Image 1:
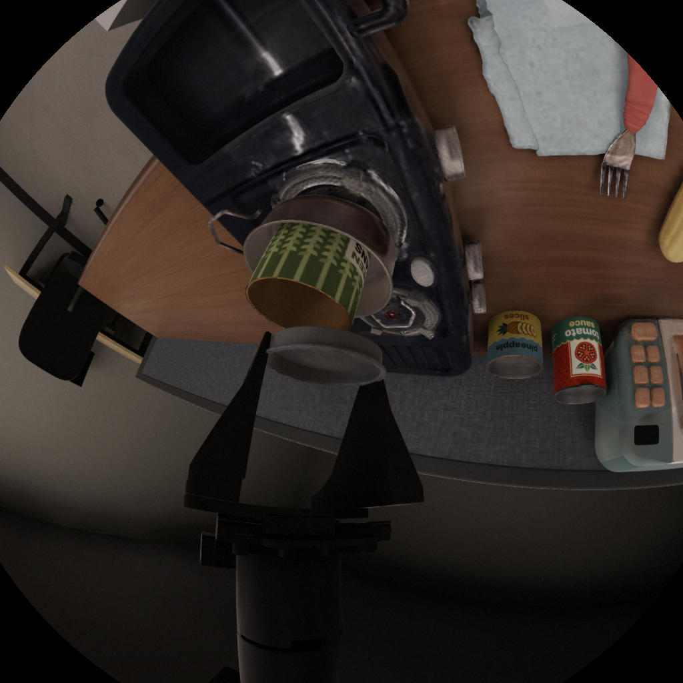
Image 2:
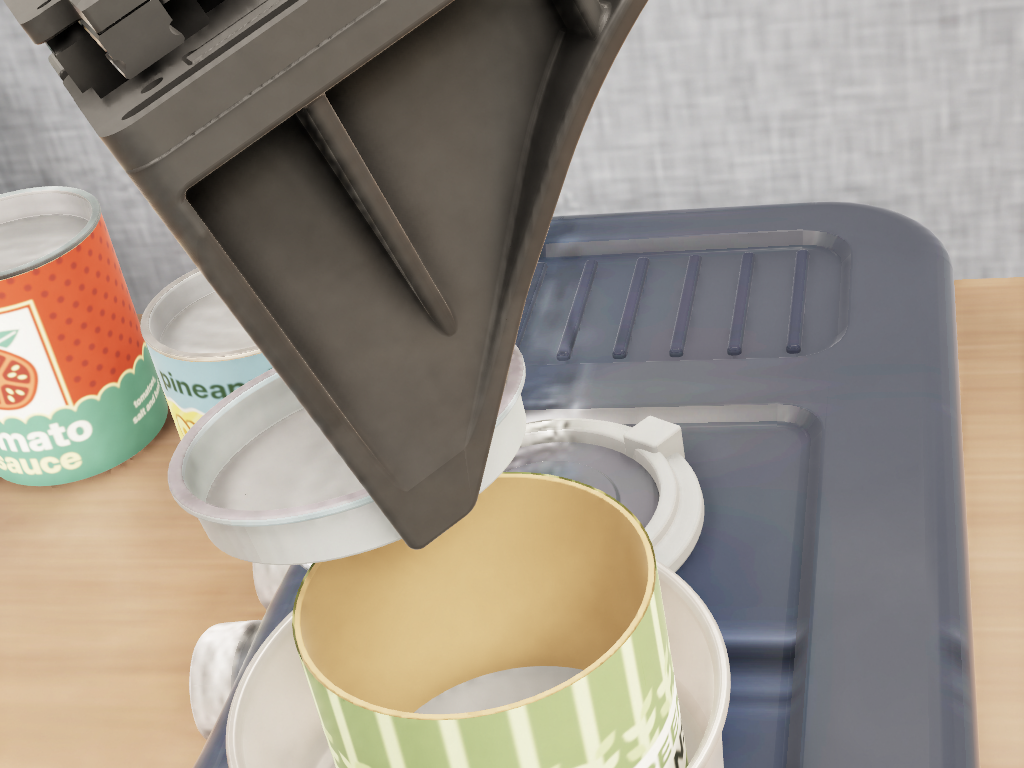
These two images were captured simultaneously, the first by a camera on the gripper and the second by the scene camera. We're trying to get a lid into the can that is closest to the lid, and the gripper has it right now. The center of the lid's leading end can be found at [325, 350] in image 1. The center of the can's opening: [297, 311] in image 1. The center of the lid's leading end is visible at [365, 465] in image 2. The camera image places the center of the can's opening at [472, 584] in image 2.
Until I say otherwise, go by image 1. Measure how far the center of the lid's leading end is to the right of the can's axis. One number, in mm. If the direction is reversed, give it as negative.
21.4
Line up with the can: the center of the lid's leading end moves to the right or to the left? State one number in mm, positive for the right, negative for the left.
-21.4
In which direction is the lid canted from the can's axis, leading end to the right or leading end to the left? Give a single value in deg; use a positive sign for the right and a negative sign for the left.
-9
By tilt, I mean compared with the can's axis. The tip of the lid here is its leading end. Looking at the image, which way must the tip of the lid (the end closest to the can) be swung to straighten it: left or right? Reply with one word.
right
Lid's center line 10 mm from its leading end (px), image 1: [323, 368]
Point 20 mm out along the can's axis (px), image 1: [285, 343]
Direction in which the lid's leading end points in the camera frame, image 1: [0.11, -0.92, 0.38]
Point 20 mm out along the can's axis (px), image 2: [450, 492]
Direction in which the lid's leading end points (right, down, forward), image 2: [0.28, 0.86, 0.43]
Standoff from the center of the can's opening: 17.5 mm
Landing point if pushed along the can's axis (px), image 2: [386, 543]
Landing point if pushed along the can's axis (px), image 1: [334, 321]
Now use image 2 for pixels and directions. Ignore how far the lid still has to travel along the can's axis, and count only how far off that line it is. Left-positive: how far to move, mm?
-12.8 mm
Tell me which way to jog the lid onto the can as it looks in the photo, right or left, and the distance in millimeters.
Right, 12.8 millimeters
